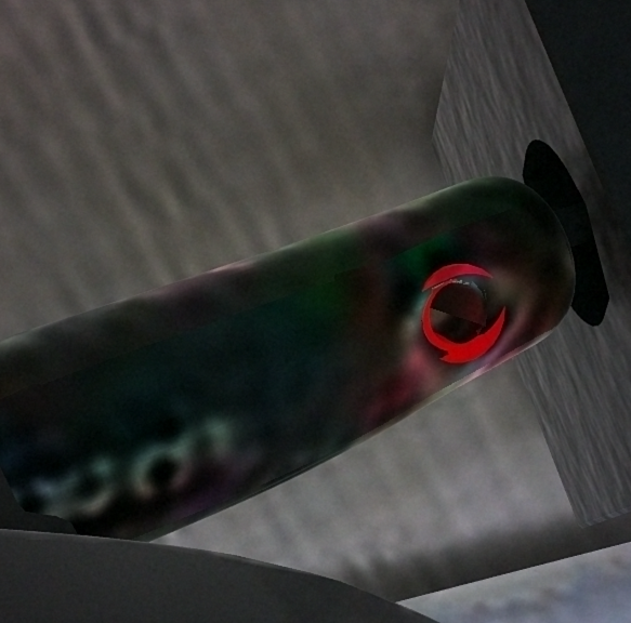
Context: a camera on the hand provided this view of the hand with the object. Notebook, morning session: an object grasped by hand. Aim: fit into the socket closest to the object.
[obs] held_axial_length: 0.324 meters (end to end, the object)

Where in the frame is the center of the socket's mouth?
(563, 232)
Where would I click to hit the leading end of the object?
(547, 238)
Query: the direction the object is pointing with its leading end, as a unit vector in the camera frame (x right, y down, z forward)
[0.89, -0.40, 0.22]
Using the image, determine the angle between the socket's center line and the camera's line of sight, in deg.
75°
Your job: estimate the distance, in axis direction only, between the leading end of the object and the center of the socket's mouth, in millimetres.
2.5 mm
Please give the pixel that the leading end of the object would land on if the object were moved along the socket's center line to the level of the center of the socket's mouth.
(563, 233)
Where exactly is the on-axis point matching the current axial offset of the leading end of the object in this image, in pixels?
(546, 238)
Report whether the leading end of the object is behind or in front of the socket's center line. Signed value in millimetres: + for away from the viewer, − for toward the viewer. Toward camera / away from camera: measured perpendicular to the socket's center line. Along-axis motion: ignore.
-0.1
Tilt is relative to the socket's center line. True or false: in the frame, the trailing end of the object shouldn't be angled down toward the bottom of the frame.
True
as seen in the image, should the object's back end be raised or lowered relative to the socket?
it should be raised.
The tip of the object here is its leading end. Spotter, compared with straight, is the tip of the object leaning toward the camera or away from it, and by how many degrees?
Away from the camera, 9°
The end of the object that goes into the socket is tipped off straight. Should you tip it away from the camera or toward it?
toward
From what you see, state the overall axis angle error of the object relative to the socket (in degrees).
11°
